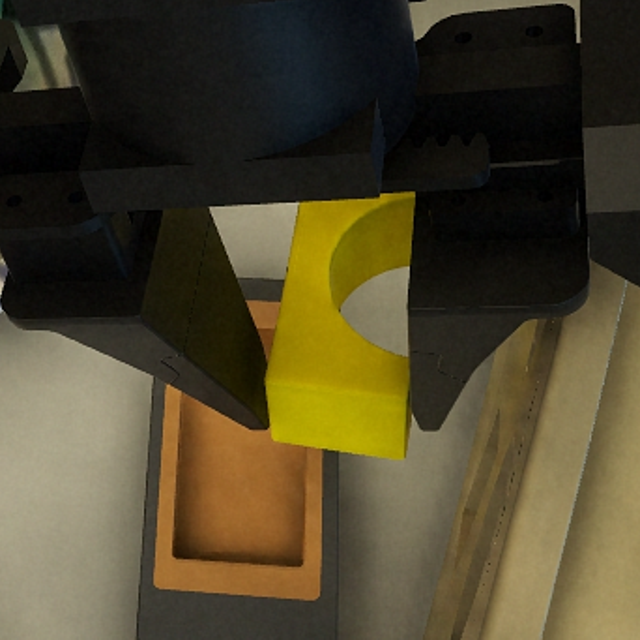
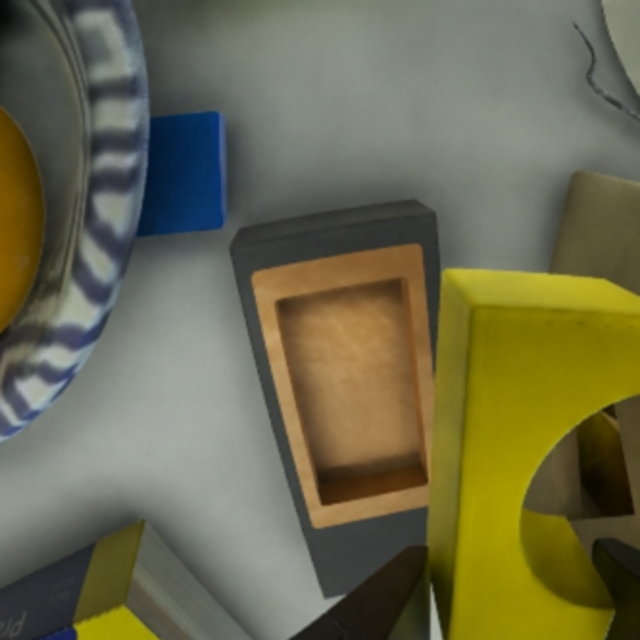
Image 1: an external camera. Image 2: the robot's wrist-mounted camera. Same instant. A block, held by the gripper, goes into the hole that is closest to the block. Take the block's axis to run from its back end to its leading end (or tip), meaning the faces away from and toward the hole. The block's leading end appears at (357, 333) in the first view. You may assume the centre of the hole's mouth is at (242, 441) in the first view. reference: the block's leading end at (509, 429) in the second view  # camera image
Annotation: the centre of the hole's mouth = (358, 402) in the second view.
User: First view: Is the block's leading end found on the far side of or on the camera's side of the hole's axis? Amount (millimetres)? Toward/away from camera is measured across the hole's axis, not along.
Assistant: 15.1 mm to the far side
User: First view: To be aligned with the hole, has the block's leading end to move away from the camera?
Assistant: No
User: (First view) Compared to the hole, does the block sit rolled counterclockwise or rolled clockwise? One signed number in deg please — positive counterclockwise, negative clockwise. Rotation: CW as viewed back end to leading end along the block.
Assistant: -8
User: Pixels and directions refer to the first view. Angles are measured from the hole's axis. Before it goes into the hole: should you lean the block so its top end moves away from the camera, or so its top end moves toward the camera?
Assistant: toward
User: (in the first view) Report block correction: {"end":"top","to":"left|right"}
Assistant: {"end":"top","to":"right"}
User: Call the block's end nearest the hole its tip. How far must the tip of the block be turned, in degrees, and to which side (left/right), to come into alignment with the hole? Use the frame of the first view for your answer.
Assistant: 7 degrees, left
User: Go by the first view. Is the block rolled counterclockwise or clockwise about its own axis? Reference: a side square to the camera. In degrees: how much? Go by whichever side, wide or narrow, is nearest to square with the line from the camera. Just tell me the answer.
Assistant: 12° clockwise
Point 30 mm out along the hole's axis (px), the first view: (244, 400)
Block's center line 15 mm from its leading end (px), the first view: (355, 301)
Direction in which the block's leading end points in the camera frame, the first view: [0.22, 0.53, 0.82]
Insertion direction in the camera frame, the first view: [0.12, 0.44, 0.89]
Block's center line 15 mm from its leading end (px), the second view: (529, 469)
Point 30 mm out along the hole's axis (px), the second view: (375, 466)
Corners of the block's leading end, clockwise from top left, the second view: (440, 266), (607, 278), (557, 551), (424, 557)
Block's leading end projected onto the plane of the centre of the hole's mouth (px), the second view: (449, 341)
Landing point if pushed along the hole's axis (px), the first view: (343, 400)
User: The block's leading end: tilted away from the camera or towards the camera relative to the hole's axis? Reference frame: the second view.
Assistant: Away
